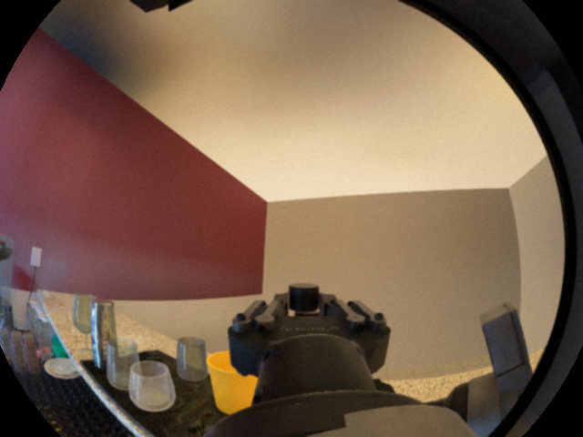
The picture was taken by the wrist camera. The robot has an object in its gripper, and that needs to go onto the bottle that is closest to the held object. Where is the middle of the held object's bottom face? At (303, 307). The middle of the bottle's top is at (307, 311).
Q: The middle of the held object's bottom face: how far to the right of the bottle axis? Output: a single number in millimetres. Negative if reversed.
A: -4.4

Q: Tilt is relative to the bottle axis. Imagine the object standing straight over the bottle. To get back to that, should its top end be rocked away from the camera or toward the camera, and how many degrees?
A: Away from the camera, 8 degrees.

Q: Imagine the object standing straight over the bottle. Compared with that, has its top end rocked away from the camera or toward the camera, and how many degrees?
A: Toward the camera, 8 degrees.

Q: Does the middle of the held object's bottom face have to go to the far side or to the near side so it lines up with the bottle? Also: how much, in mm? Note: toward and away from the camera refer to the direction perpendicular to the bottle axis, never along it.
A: Can't tell exactly from this view: somewhere between 7.0 mm to the far side and 35.0 mm to the far side. A closer look or another angle would help.

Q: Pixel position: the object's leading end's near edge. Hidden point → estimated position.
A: (303, 312)

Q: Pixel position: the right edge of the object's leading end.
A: (318, 308)

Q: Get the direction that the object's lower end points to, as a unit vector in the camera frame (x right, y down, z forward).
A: [-0.02, 0.99, -0.13]

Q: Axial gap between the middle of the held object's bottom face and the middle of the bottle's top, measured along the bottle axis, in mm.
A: 6.0 mm

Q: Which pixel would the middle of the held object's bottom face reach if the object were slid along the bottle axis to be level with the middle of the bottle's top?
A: (303, 313)
